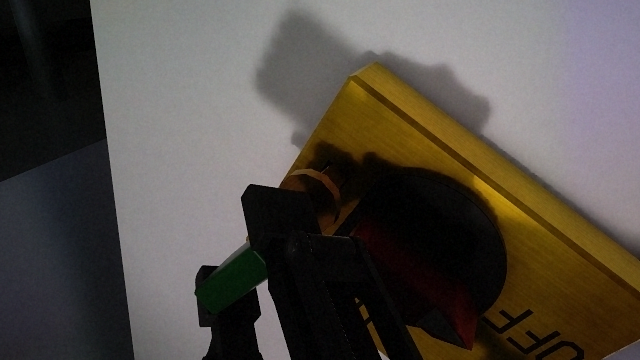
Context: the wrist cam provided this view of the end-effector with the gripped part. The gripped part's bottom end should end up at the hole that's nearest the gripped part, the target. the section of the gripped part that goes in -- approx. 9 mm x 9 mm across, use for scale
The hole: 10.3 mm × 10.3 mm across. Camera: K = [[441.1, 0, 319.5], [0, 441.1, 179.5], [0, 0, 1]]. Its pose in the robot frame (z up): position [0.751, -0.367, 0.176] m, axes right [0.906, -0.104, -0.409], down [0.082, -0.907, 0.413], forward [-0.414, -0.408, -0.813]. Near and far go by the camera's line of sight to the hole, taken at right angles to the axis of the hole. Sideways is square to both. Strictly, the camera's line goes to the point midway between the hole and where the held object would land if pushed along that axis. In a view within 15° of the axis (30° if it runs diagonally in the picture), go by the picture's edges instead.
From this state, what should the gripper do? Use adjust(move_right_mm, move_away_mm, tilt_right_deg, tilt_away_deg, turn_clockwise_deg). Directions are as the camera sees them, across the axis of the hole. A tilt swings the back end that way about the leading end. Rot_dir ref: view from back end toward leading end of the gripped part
adjust(0.3, 3.2, 0, 0, -13)

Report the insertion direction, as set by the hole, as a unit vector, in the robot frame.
[0.00, 0.00, -1.00]

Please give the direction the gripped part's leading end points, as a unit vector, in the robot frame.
[0.00, 0.00, -1.00]

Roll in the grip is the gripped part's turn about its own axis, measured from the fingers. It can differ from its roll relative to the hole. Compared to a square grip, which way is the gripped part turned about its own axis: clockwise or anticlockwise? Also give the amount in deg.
12° clockwise

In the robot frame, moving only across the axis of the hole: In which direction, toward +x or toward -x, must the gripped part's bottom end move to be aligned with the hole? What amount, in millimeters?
1.9 mm -x

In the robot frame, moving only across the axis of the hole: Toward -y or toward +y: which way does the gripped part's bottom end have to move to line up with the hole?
-y

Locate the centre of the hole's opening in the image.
[332, 177]

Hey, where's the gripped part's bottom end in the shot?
[334, 174]

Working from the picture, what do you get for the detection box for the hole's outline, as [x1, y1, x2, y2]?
[317, 161, 348, 193]

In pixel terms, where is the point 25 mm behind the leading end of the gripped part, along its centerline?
[308, 201]

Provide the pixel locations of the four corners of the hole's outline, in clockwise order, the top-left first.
[328, 161], [348, 177], [336, 193], [317, 178]

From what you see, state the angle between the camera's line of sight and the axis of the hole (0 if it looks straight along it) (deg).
34

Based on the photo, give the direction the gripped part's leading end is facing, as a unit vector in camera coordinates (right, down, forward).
[0.41, -0.41, 0.81]

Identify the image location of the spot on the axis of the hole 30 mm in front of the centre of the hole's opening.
[301, 211]

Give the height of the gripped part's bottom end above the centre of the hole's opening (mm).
1.8

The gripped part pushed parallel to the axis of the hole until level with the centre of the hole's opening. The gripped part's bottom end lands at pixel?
[336, 172]
